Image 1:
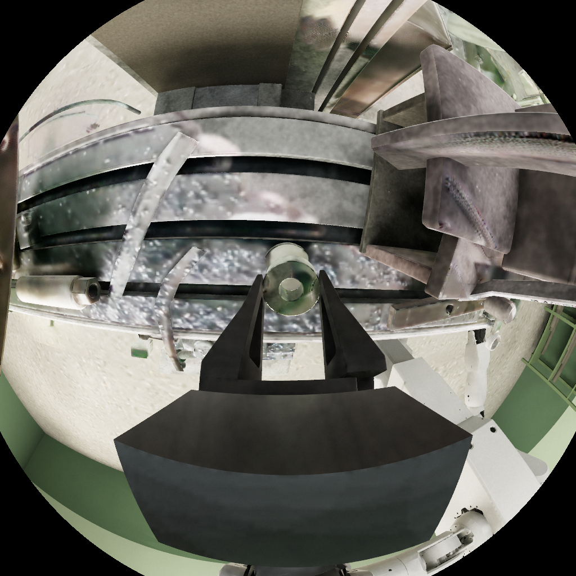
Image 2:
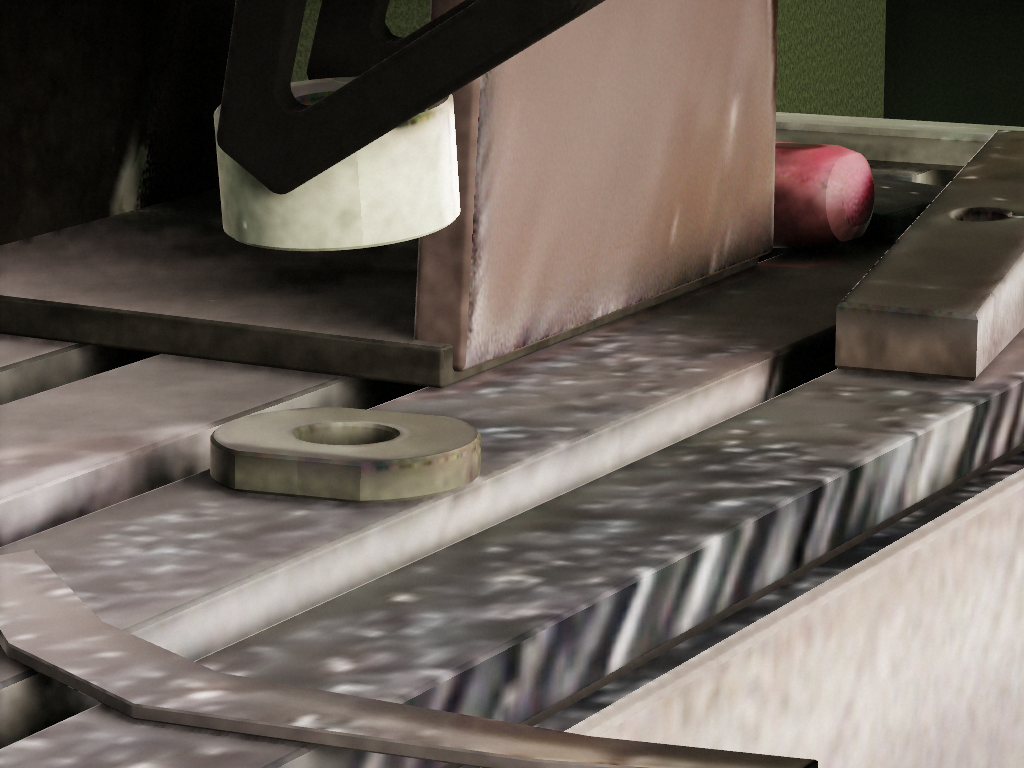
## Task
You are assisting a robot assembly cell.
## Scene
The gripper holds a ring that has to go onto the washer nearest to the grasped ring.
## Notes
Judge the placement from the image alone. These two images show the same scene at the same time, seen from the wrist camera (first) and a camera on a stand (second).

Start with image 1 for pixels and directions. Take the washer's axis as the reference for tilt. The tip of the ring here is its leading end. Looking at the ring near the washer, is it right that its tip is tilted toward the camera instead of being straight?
No
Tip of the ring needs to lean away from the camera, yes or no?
No
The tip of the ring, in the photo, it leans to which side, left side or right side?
right
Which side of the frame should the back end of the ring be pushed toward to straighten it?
Right
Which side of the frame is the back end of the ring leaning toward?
Left
